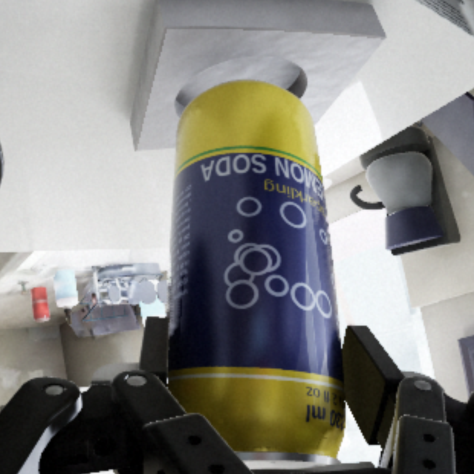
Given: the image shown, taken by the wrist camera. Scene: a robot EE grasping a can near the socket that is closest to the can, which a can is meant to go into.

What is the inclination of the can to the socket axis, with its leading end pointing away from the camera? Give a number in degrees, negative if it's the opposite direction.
18.0

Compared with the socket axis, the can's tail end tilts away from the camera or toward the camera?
toward

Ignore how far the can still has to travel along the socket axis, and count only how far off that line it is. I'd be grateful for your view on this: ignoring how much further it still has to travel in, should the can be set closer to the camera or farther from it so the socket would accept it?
farther

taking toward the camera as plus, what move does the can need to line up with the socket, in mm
-9.7 mm

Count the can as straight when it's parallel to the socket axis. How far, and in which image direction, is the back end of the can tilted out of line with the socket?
8.2° to the left

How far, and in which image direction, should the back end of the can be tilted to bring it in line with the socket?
8.2° to the right

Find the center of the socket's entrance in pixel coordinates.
(241, 96)

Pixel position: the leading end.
(245, 121)

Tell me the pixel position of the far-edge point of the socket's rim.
(249, 126)

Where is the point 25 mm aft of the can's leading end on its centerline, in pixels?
(247, 165)

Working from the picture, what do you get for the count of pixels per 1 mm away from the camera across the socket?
1.1

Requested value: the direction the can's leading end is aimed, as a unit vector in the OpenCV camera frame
[0.04, -0.90, 0.44]

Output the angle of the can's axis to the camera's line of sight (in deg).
44.8

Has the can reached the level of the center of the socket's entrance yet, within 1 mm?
no

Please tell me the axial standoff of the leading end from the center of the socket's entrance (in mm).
18.8

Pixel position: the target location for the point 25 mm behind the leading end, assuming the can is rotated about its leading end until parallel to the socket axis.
(258, 173)

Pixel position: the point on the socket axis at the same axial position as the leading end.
(251, 130)

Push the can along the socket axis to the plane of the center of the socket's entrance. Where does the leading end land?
(235, 86)
